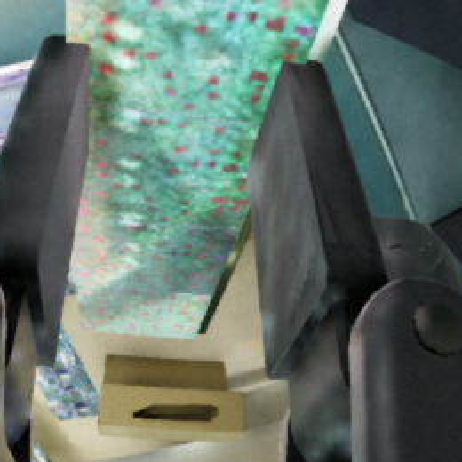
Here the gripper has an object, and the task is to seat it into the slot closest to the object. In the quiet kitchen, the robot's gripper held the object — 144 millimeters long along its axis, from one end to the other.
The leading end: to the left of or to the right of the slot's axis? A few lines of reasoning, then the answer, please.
Leading end at [143, 329], slot at [175, 411]
Gap along the axis ≈ 100.7 mm
Pushed straight in, it lands at [129, 407]
Its miss has a component of 46.0 px to the left
Scale that way ≈ 2.3 px/mm
Offset = 46.0 / 2.3 = 20.0 mm
Answer: left

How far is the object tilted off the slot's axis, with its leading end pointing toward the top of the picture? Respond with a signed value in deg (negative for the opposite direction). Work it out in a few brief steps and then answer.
Leading end at [143, 329]
50 mm back along its center line: [161, 234]
If it were straight, that would be at [159, 238]
The difference has a component of 4.6 px toward the top of the picture
At about 4.5 px/mm, that's 4.6 / 4.5 = 1.0 mm
Its back end leans asin(1.0 / 50) = 1° that way, so its leading end points toward the bottom of the picture
Answer: -1

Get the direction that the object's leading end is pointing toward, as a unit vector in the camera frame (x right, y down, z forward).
[-0.14, 0.61, 0.78]
